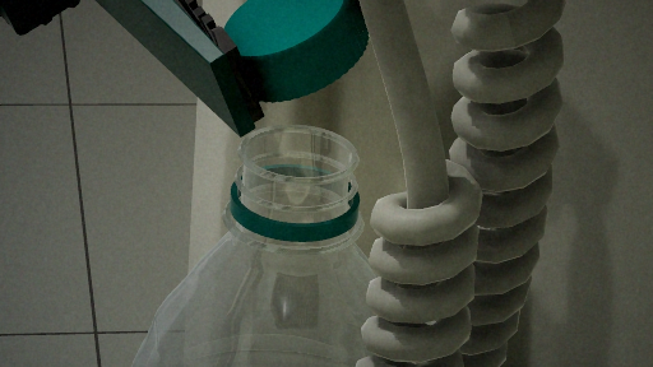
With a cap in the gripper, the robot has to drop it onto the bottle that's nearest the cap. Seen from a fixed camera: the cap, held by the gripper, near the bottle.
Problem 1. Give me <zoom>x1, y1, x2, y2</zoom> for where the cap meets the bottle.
<zoom>180, 0, 450, 270</zoom>
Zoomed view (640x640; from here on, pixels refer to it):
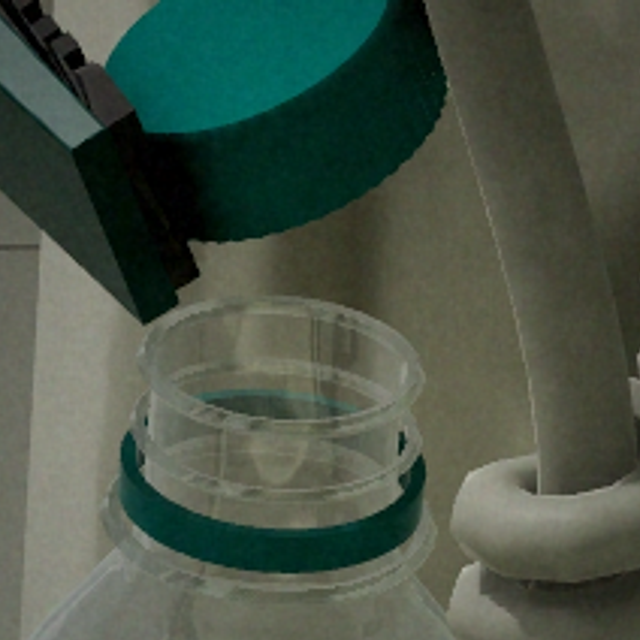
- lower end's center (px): (291, 136)
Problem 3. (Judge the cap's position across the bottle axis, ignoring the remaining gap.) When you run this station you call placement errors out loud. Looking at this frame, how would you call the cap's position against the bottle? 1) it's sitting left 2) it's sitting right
1
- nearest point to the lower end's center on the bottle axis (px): (298, 151)
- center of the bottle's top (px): (281, 357)
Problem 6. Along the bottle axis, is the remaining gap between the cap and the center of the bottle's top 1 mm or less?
no
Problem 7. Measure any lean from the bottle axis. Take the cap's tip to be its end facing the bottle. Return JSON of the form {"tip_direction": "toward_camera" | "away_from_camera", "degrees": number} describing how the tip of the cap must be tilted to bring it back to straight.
{"tip_direction": "toward_camera", "degrees": 9}
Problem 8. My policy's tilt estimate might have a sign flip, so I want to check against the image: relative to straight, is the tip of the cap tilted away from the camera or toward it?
The tip is tilted away from the camera.
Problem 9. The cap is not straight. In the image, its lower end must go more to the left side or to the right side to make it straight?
left
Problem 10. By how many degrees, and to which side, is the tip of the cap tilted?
26° to the right
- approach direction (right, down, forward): [-0.08, 0.88, 0.47]
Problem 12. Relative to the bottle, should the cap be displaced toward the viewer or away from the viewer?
Toward the viewer
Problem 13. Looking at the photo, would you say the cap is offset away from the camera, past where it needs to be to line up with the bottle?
Yes
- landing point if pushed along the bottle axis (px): (275, 341)
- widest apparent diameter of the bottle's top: 289 px
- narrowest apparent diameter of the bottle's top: 132 px
